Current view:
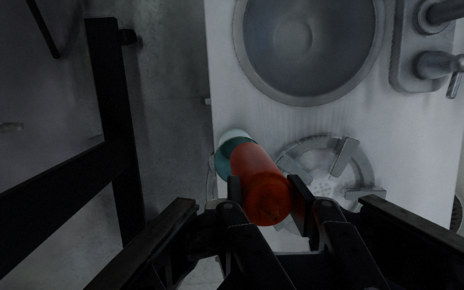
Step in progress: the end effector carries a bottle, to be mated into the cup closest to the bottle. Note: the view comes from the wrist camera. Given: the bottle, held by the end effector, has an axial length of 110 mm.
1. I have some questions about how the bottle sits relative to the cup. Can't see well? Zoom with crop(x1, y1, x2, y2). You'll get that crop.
crop(180, 100, 310, 230)
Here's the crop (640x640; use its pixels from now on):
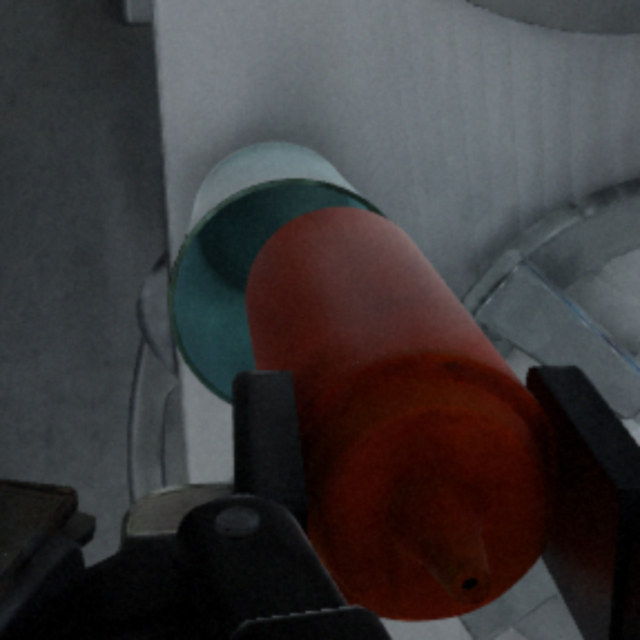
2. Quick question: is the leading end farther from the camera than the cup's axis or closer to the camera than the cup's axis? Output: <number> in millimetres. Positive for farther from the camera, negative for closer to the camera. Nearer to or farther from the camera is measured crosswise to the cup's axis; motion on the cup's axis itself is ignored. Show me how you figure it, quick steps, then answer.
Leading end at [337, 295], cup at [293, 302]
Gap along the axis ≈ 5.6 mm
Pushed straight in, it lands at [334, 287]
Its miss has a component of 2.5 px closer to the camera
Scale that way ≈ 5.09 px/mm
Offset = 2.5 / 5.09 = 0.5 mm
So: -0.5
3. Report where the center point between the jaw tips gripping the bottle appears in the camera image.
[403, 432]
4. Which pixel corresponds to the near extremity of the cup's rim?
[259, 189]
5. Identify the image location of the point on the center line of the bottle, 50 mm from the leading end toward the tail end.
[379, 391]
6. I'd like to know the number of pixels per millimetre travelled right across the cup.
5.3
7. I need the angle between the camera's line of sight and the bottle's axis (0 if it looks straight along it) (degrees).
18°
